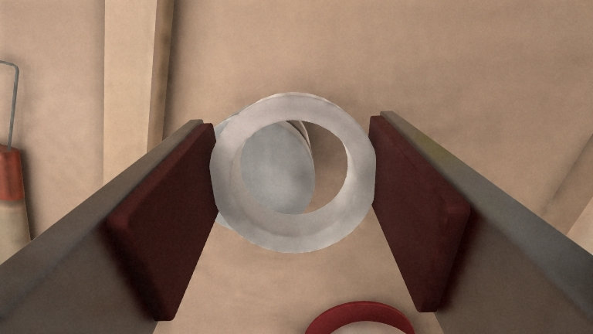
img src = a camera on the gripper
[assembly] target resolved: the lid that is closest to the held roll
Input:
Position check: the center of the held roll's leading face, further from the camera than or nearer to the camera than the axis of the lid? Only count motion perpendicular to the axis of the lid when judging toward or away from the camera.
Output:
nearer
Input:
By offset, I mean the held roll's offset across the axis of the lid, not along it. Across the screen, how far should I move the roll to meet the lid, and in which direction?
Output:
12.9 mm to the left
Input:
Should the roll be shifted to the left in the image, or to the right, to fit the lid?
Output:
It should be shifted to the left.
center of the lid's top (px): (252, 181)
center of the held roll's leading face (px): (294, 166)
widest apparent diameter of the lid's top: 128 px
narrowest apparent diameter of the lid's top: 114 px
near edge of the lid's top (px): (265, 119)
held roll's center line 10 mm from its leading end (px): (293, 179)
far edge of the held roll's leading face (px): (278, 227)
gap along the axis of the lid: 16.0 mm
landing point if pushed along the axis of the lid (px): (294, 152)
